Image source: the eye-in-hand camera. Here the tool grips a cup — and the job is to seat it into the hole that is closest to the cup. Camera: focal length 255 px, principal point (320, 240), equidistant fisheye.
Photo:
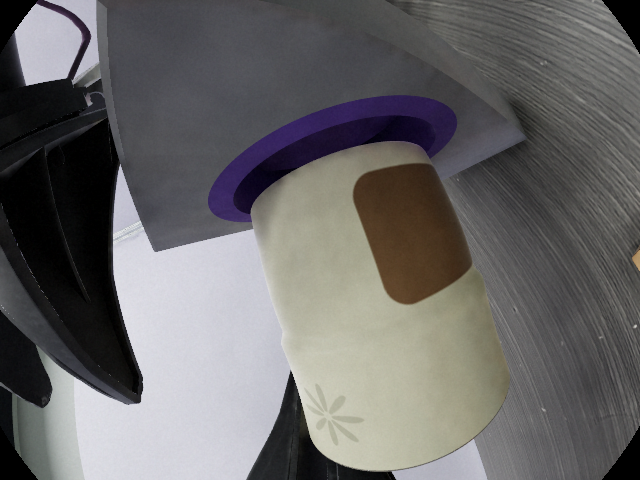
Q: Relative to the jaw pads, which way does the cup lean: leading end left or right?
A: Left
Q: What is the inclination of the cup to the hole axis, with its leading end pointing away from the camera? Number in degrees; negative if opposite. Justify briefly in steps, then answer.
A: If it were straight, the cup would be seen about 74° from end-on
It's seen about 74° from end-on
Its rear end leans 74 - 74 = 0°
=> 0
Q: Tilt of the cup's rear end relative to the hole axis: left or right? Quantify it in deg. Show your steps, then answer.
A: Leading end at (339, 182)
50 mm back along its center line: (383, 318)
If it were straight, that would be at (385, 317)
The difference has a component of 2.0 px left
At about 2.86 px/mm, that's 2.0 / 2.86 = 0.7 mm
Its rear end leans asin(0.7 / 50) = 1° that way, so its leading end points right
=> Left, 1°
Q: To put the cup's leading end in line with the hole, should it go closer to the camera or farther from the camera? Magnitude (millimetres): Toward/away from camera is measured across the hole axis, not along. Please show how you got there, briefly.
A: Leading end at (339, 182), hole at (338, 176)
Gap along the axis ≈ 1.0 mm
Pushed straight in, it lands at (338, 180)
Its miss has a component of 3.5 px farther from the camera
Scale that way ≈ 0.82 px/mm
Offset = 3.5 / 0.82 = 4.3 mm
=> Closer, 4.3 mm
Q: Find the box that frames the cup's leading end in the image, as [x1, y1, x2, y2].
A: [253, 136, 421, 214]
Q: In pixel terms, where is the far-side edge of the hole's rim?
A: (345, 197)
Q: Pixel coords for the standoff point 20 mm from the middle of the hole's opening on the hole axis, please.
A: (358, 232)
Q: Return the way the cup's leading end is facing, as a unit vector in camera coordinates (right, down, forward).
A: [-0.31, -0.95, 0.09]
